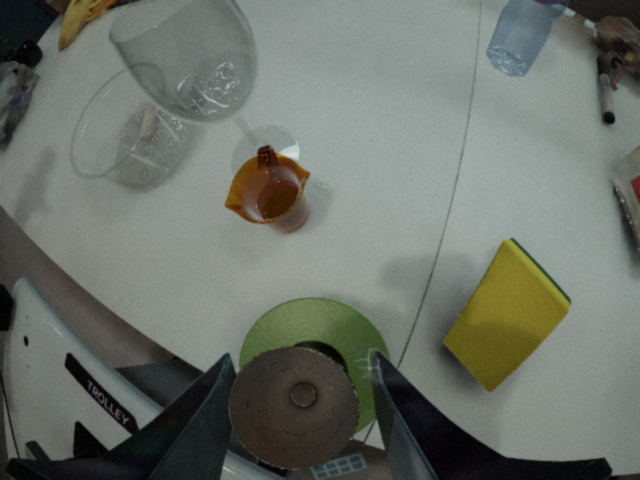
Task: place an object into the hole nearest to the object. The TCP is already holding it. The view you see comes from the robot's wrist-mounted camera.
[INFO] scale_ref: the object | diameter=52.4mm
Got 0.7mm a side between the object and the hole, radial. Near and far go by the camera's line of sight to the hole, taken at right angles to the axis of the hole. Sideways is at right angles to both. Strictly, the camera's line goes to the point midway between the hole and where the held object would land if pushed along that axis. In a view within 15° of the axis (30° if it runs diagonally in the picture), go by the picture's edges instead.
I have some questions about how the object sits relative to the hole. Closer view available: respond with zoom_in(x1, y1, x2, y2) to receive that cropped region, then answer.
zoom_in(220, 280, 420, 480)
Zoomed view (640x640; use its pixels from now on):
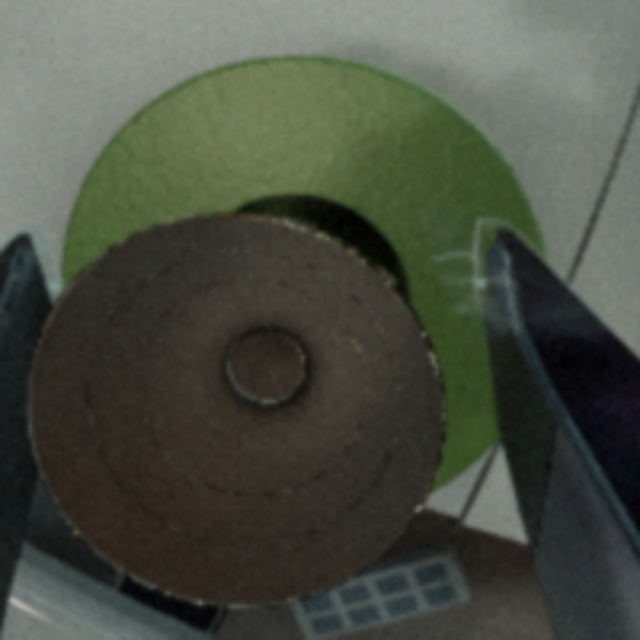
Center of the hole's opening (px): [295, 303]
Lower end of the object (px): [293, 329]
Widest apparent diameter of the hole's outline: 227 px
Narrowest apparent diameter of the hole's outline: 210 px
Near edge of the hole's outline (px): [353, 210]
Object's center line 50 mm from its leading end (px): [279, 350]
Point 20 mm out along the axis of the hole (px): [280, 326]
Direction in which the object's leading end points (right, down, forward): [0.02, 0.39, 0.92]
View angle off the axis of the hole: 18°
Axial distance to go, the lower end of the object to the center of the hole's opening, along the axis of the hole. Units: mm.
Unclear from this far: probably 0 to 20 mm. A closer look would help.
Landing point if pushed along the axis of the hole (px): [298, 321]
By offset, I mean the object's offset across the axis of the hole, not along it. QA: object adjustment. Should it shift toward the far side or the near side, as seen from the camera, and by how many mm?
Near side, 3.4 mm
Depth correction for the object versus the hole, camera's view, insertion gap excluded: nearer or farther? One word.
nearer
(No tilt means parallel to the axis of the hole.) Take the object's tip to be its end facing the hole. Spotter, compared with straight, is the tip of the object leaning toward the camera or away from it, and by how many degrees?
Away from the camera, 14°
